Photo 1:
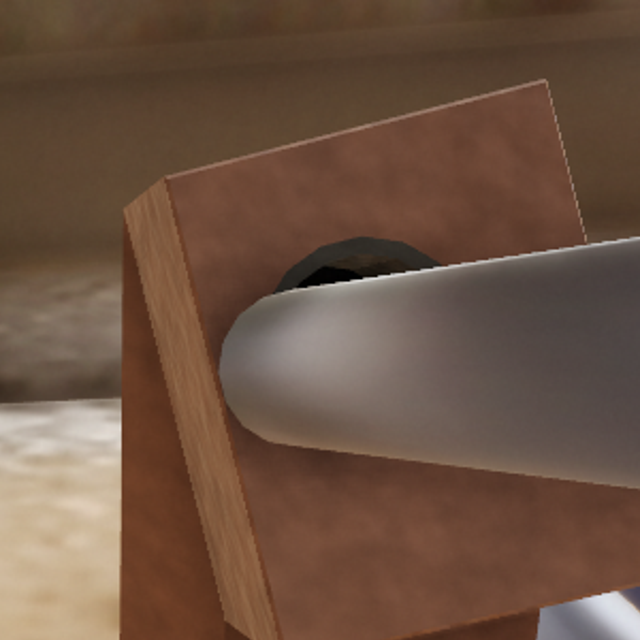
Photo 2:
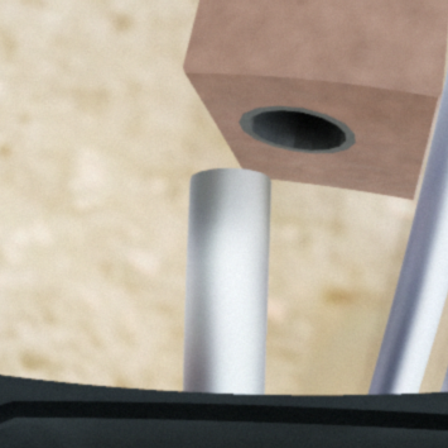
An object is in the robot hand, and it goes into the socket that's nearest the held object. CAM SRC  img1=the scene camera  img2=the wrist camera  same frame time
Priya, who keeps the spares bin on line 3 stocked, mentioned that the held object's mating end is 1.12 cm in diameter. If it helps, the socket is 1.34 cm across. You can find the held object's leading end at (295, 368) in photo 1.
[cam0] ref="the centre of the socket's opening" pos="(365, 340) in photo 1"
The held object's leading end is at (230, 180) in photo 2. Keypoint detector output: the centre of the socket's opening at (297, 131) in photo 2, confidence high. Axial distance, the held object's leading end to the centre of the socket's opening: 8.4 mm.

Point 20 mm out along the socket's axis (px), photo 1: (476, 330)
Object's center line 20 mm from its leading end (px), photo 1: (445, 366)
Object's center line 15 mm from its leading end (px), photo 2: (226, 283)
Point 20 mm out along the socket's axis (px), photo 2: (274, 265)
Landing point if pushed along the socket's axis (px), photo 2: (240, 127)
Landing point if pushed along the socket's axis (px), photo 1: (263, 369)

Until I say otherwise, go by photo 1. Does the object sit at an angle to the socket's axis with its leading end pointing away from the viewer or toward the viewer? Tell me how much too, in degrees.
7.7° toward

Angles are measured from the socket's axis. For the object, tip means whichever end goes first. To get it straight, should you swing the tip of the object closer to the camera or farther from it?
farther

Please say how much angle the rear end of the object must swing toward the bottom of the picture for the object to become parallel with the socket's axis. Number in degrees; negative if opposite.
-0.8

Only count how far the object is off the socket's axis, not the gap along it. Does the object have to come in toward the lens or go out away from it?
out
